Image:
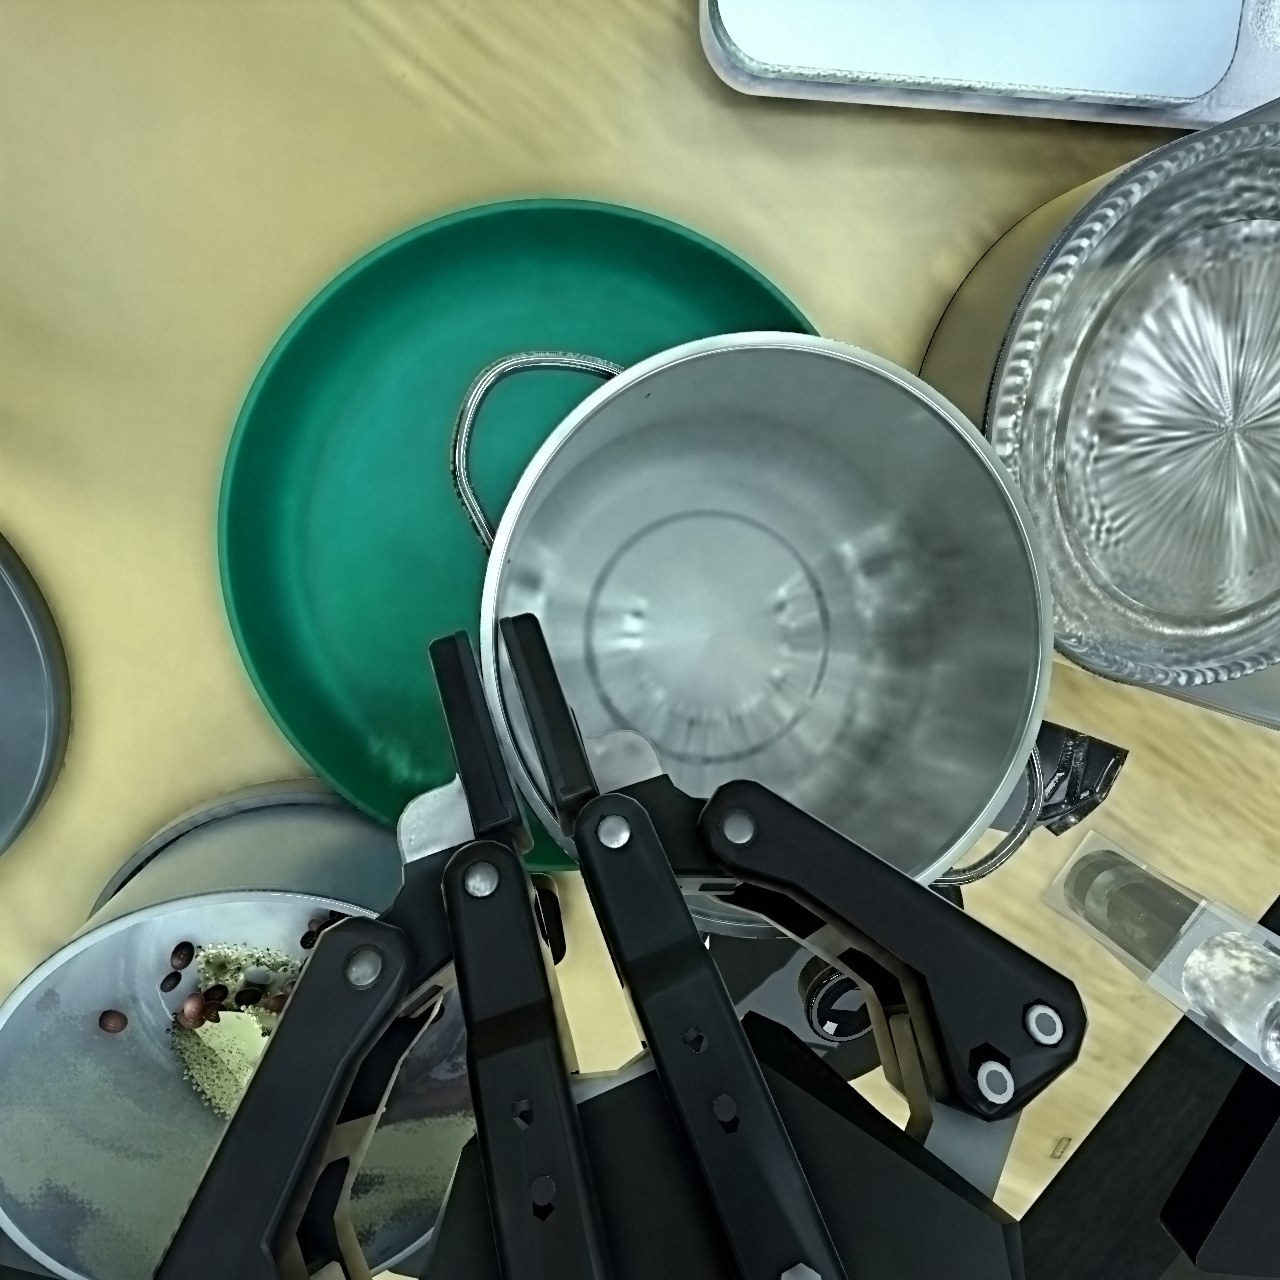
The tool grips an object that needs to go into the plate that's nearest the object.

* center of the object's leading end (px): (709, 636)
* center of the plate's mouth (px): (583, 570)
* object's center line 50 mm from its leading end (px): (779, 635)
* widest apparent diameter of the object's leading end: 365 px
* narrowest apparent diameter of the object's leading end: 351 px
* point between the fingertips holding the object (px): (491, 650)
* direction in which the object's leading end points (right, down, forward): [-0.19, 0.00, 0.98]
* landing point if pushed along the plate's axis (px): (696, 626)
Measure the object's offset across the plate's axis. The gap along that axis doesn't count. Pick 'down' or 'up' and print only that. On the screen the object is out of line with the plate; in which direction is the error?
down
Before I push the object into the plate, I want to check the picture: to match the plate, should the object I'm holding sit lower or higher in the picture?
higher
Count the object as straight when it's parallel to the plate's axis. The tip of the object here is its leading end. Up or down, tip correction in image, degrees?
Up 13°
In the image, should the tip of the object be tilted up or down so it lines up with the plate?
up
